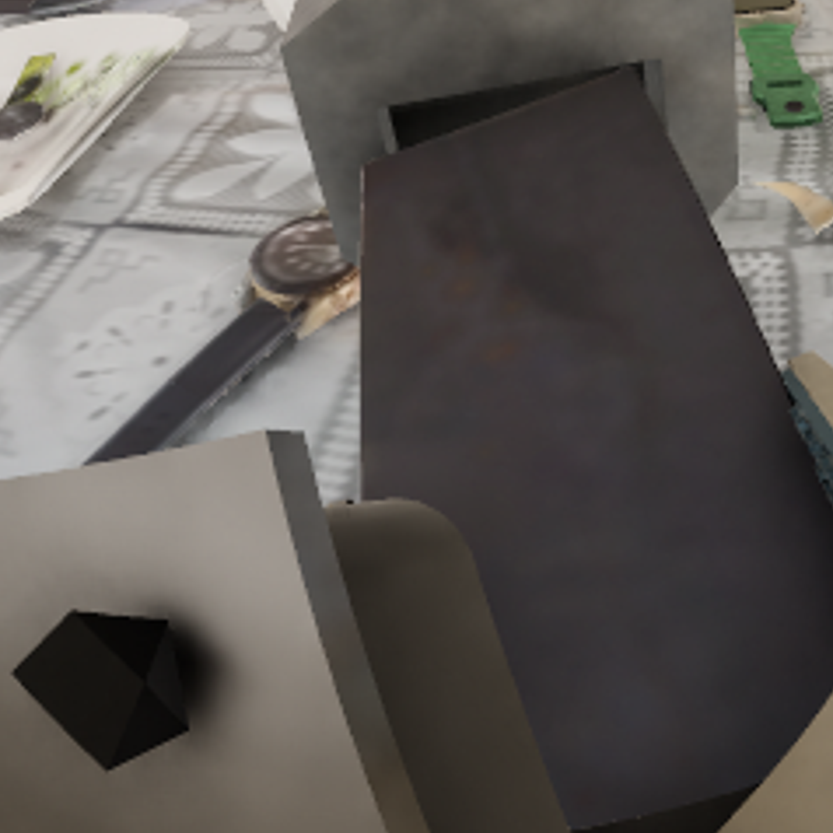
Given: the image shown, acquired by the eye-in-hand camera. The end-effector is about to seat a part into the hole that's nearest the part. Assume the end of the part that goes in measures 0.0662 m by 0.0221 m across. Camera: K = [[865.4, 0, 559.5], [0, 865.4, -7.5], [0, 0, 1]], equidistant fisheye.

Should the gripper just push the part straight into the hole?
Not yet. Tilt the part's rear end 5° closer to the camera, pivoting on its leading end. Roll it 13° clockwise, as seen from its rear end. Move the part 5 mm right and 2 mm closer to the camera. Then guide it straight in.
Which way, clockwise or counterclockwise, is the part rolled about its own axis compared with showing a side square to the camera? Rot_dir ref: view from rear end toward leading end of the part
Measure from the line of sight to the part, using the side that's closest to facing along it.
Counterclockwise
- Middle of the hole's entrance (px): (526, 126)
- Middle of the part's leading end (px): (511, 150)
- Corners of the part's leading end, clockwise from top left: (361, 162), (632, 63), (657, 136), (401, 227)
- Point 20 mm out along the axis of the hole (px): (538, 172)
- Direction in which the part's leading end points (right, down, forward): [-0.16, -0.45, 0.88]
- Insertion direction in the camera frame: [-0.16, -0.36, 0.92]
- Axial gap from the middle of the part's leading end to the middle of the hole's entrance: 6 mm
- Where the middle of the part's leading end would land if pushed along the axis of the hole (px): (508, 137)
